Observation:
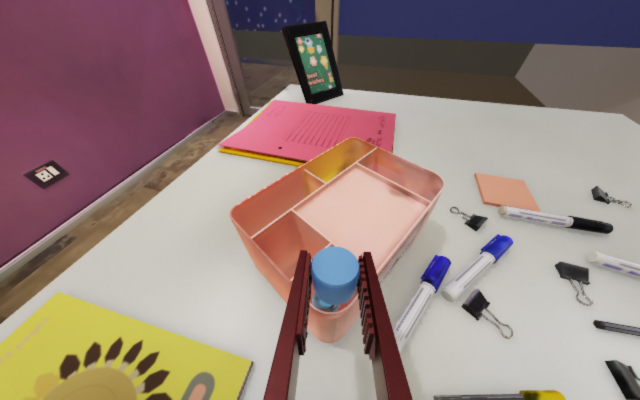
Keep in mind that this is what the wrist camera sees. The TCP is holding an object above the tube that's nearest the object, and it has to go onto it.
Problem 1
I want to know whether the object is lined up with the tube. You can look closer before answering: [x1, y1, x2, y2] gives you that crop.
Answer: [280, 240, 390, 350]
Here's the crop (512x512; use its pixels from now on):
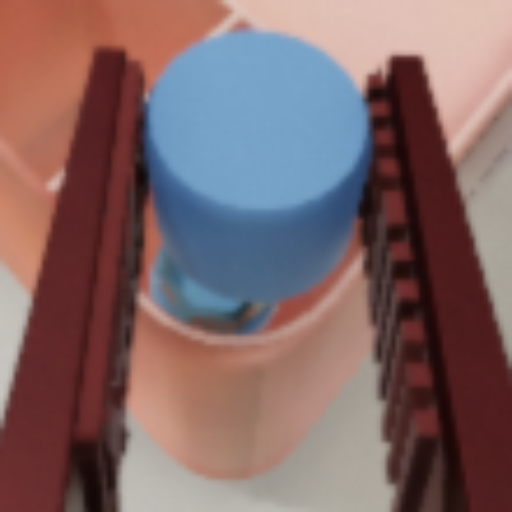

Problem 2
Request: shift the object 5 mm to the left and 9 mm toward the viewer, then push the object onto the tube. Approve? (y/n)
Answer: No. That move goes the wrong way. Tilt the object's back end 12 degrees toward the viewer, pivoting on its lower end. Shift the object 5 mm to the left and 9 mm away from the viewer. Then push it straight on.

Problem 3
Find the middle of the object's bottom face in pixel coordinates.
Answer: [253, 214]

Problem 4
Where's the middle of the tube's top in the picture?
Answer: [217, 257]

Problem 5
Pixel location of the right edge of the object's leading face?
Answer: [350, 223]

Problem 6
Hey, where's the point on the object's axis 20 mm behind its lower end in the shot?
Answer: [257, 116]

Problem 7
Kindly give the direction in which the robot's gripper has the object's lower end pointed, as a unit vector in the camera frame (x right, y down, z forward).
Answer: [0.02, 0.82, 0.57]

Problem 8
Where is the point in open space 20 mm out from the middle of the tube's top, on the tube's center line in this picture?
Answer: [219, 213]

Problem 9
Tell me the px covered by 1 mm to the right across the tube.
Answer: 5.8

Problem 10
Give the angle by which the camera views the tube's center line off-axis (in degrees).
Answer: 18 degrees

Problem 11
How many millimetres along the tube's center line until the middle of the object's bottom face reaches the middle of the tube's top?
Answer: 45 mm

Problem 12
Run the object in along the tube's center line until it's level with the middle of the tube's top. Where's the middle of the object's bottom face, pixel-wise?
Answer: [241, 315]

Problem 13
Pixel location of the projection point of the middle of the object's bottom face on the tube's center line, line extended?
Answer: [223, 146]
